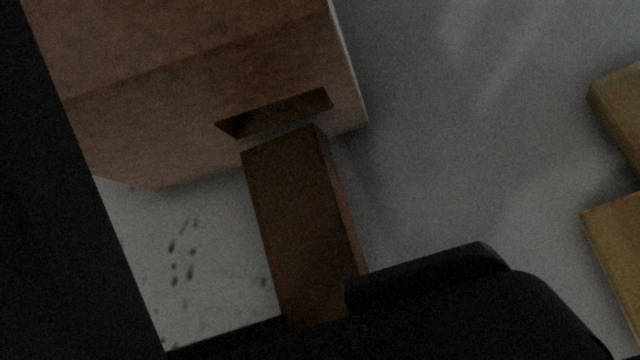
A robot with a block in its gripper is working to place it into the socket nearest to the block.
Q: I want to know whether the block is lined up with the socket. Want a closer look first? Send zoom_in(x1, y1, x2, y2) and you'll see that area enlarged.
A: zoom_in(80, 40, 400, 360)
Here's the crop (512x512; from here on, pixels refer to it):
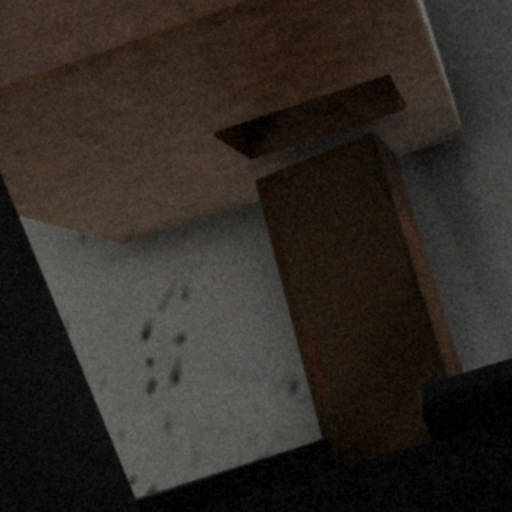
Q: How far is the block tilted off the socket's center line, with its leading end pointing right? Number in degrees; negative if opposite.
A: -1
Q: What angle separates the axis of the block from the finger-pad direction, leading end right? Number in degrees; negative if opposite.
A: -1
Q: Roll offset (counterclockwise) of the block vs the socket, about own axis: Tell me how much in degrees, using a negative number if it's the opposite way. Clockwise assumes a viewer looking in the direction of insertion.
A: 7
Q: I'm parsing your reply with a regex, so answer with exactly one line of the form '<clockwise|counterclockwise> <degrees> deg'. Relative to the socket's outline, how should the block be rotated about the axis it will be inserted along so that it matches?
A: clockwise 7 deg
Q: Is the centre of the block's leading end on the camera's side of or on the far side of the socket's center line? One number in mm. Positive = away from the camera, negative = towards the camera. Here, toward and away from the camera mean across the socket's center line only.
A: 14.1
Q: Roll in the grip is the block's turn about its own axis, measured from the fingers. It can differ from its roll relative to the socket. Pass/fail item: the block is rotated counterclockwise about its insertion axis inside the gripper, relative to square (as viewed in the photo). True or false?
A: True
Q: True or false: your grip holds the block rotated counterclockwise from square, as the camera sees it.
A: True
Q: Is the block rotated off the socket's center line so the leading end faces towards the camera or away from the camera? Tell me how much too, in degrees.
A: away, 6°
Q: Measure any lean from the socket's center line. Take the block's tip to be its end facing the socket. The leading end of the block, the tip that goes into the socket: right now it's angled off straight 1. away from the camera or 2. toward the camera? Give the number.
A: 1
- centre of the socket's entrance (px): (314, 120)
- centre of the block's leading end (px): (325, 165)
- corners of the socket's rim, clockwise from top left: (210, 133), (389, 73), (408, 108), (250, 160)
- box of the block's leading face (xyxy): [253, 130, 395, 196]
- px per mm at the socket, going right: 6.2
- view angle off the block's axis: 69°
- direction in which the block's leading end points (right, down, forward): [-0.28, -0.91, 0.29]
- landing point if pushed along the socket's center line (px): (320, 145)
